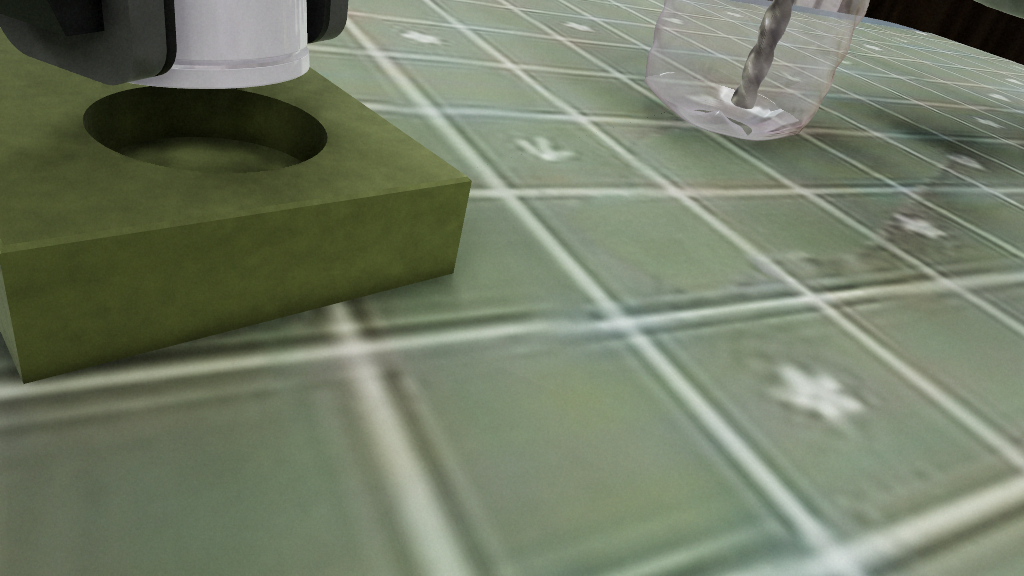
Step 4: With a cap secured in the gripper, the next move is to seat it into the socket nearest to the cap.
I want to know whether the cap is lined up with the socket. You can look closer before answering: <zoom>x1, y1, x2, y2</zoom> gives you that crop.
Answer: <zoom>0, 0, 480, 480</zoom>
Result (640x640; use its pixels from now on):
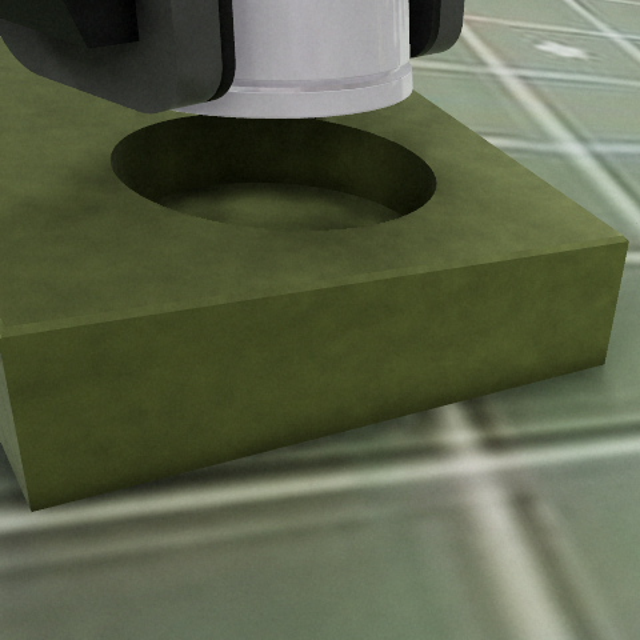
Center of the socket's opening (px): (283, 165)
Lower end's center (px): (267, 83)
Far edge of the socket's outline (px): (282, 115)
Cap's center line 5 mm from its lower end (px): (262, 36)
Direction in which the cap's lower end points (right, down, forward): [-0.10, 0.87, 0.48]
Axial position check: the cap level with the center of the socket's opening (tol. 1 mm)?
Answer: No
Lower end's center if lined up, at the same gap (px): (282, 83)
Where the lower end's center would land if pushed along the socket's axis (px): (269, 166)
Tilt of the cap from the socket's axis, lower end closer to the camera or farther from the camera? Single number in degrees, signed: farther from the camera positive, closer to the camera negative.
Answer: -5
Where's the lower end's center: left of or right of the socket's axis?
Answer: Left
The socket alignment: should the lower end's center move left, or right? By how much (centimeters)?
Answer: Right, 0.16 cm
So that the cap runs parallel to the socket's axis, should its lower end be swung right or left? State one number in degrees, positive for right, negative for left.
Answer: -5
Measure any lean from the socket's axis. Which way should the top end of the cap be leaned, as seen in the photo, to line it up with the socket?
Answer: Right
